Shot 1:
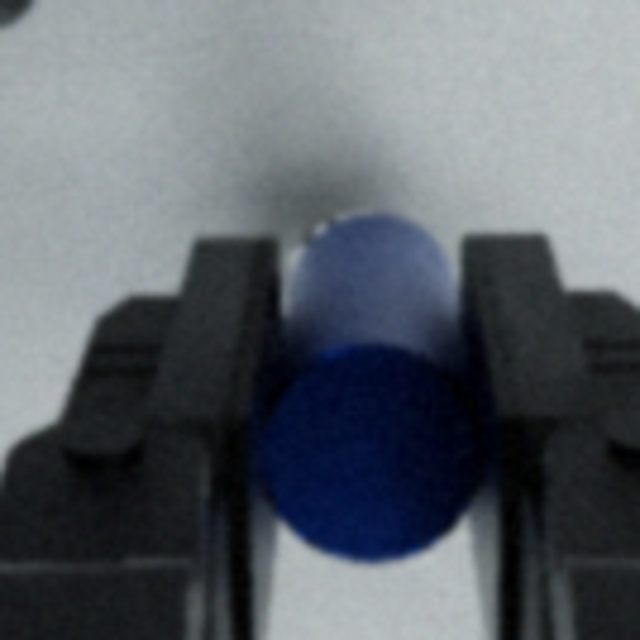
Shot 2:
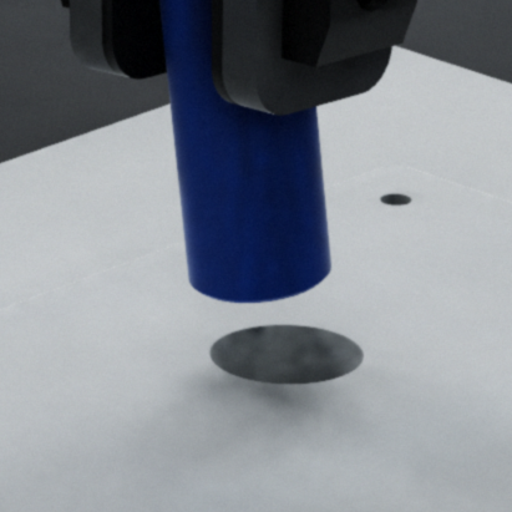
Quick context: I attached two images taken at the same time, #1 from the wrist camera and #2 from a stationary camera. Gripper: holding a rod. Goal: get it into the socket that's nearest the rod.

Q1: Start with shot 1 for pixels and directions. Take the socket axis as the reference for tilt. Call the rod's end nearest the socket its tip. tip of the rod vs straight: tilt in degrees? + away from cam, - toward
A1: +6.0°
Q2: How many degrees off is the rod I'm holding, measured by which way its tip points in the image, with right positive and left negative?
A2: -2.4°
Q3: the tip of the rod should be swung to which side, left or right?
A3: right
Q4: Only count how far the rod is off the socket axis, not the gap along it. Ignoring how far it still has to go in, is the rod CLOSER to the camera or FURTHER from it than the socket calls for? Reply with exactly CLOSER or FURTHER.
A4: CLOSER
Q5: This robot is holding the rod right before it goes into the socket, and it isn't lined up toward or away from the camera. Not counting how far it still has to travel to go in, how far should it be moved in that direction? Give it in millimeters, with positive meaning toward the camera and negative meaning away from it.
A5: -3.6 mm
